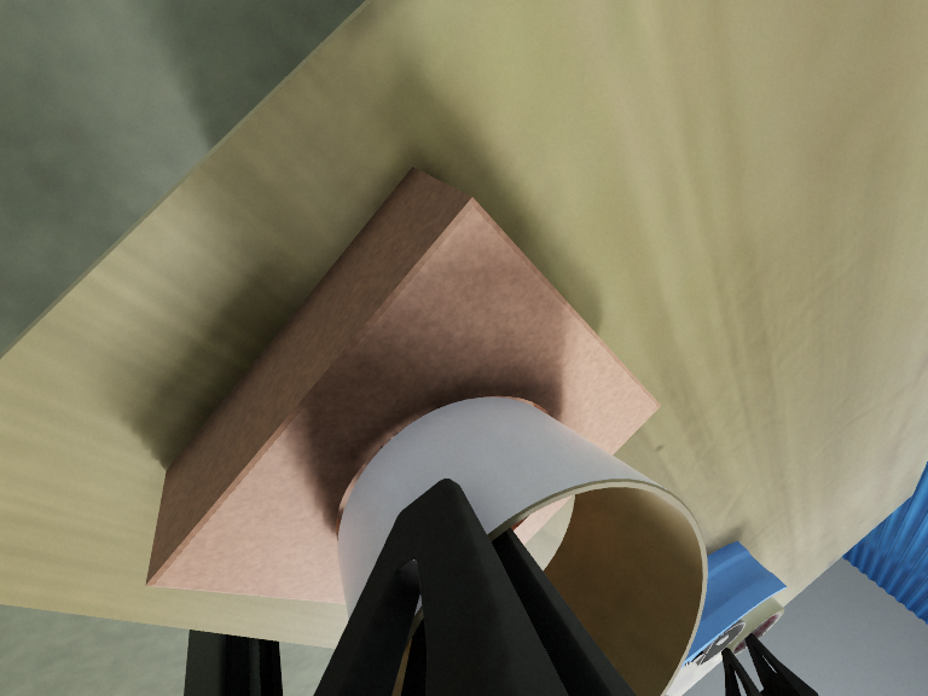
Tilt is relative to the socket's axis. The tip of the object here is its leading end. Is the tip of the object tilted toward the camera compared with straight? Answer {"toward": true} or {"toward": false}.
{"toward": false}
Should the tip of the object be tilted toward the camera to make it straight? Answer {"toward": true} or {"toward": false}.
{"toward": true}
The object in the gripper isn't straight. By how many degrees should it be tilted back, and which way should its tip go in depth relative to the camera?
17°, tip toward the camera
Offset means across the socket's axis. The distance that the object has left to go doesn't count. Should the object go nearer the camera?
No
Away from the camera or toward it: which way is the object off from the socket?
toward
